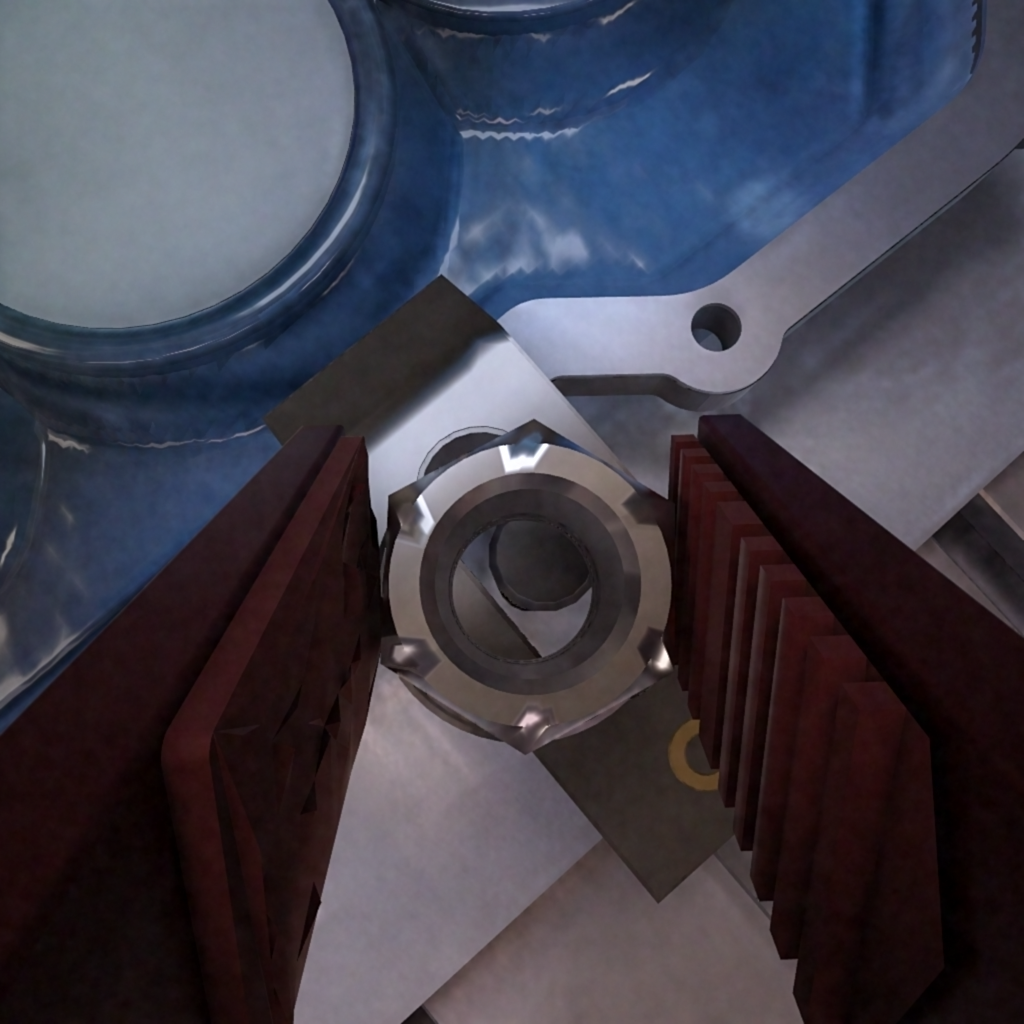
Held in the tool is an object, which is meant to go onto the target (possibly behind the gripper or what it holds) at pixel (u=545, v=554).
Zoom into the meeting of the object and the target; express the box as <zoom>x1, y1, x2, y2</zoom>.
<zoom>400, 450, 800, 850</zoom>
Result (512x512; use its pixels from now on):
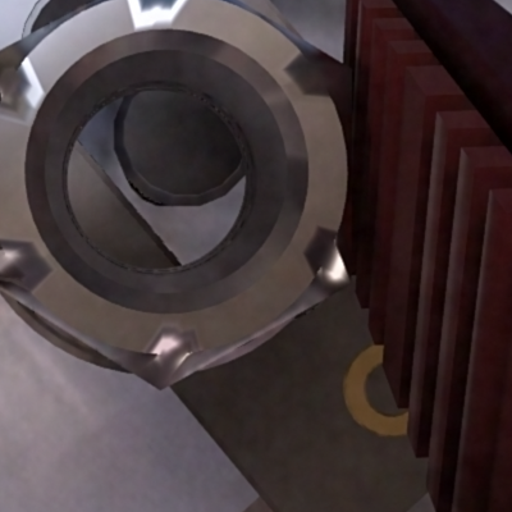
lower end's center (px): [156, 178]
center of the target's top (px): [185, 133]
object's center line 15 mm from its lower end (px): [161, 173]
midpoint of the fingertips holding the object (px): [158, 109]
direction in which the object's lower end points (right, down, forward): [-0.01, 0.12, 0.99]
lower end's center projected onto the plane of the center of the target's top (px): [154, 183]
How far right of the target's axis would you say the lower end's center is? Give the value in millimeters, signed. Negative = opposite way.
-3.2
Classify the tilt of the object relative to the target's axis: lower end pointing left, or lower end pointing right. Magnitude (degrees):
1° left
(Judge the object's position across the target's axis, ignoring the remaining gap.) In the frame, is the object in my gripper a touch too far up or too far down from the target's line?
down
